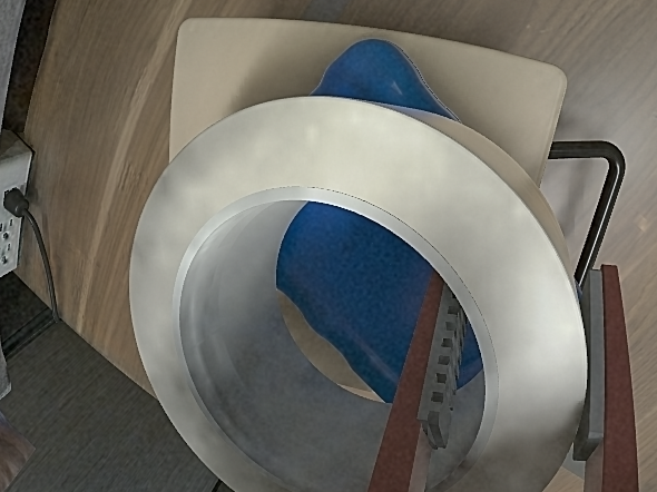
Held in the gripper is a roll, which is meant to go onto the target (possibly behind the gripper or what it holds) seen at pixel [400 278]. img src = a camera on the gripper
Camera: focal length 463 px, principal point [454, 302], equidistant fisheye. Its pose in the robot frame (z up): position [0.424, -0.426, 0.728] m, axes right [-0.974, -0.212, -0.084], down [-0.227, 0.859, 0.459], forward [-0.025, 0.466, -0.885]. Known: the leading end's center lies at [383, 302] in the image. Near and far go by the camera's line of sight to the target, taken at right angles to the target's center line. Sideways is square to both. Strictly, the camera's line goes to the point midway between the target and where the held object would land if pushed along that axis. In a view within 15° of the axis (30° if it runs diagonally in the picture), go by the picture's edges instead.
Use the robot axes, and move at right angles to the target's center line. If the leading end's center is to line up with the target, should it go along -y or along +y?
-y
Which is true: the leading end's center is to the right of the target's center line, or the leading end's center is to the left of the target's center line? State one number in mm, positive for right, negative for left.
-1.8
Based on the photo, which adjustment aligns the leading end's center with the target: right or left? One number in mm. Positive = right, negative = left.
+1.8
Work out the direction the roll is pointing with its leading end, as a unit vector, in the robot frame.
[-0.12, 0.09, -0.99]
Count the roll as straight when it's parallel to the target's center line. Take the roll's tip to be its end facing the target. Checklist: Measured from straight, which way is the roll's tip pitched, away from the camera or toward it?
The tip is pitched 3° away from the camera.
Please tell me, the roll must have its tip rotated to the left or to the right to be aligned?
To the left.
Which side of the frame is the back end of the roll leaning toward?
Left
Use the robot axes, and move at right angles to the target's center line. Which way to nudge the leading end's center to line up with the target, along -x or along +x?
-x
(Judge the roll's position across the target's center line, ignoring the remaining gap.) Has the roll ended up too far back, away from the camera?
Yes
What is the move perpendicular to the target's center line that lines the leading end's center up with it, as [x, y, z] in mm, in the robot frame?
[-3.0, -4.9, 0.0]
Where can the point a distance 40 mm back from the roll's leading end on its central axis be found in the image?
[330, 361]
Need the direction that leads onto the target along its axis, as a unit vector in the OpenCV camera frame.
[0.08, -0.46, 0.88]
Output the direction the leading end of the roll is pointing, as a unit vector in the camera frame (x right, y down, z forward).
[0.18, -0.35, 0.92]
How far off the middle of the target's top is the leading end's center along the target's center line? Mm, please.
9.3 mm
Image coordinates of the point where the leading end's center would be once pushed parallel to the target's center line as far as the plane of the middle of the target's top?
[389, 289]
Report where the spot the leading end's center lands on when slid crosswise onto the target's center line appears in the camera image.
[395, 291]
